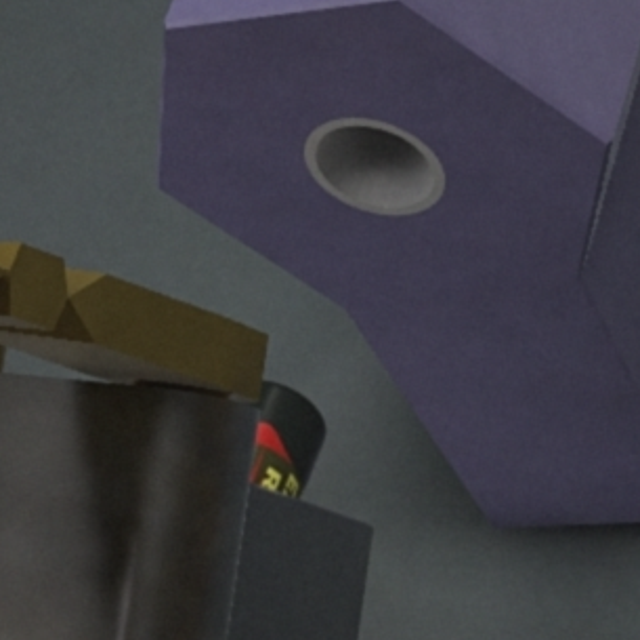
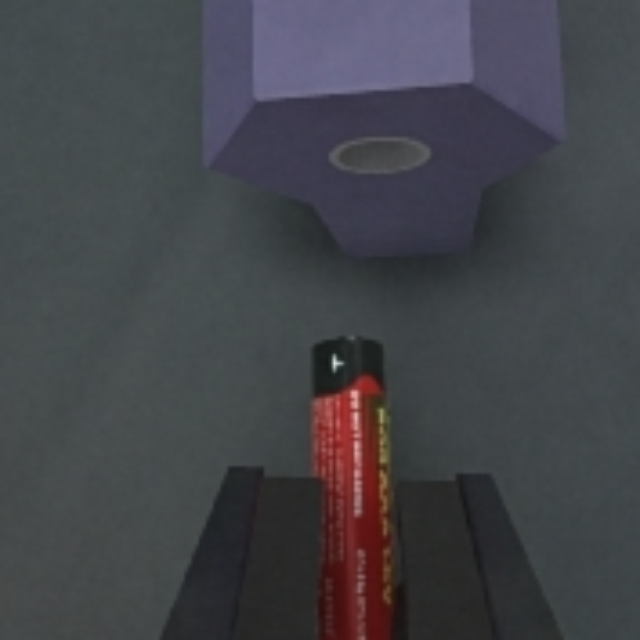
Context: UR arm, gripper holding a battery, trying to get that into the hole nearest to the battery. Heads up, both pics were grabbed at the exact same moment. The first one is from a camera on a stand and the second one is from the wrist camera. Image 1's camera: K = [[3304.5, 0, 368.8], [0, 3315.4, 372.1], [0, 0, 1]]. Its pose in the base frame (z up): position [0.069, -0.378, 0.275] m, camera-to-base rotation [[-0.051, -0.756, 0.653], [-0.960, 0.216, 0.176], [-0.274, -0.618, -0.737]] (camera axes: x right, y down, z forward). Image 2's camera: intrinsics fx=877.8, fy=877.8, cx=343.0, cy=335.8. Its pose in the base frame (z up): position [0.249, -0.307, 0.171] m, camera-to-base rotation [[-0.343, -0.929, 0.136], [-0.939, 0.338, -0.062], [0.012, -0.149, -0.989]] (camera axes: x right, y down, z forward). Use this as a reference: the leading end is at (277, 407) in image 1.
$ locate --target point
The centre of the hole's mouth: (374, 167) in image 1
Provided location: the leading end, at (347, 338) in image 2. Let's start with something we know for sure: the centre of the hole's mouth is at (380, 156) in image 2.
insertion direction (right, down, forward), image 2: [-0.03, -0.99, 0.15]
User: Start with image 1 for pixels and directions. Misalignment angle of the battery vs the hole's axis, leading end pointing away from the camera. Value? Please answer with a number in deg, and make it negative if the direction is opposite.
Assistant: 5
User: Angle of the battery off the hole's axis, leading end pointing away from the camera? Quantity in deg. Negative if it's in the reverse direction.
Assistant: 5
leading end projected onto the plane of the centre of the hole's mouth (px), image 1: (345, 210)
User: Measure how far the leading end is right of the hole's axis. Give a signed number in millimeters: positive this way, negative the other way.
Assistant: -1.3
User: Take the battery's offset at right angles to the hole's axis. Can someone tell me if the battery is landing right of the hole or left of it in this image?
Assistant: It's landing left of it.
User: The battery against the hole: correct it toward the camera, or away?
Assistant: toward the camera
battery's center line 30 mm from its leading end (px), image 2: (353, 564)
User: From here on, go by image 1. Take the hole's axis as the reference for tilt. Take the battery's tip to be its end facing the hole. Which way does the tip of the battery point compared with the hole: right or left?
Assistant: Right
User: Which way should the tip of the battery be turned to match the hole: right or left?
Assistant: Left
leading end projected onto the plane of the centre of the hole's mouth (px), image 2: (343, 172)
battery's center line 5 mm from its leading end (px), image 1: (261, 447)
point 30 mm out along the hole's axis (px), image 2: (387, 378)
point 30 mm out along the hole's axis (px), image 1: (287, 422)
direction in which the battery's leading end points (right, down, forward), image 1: [0.29, -0.73, 0.63]
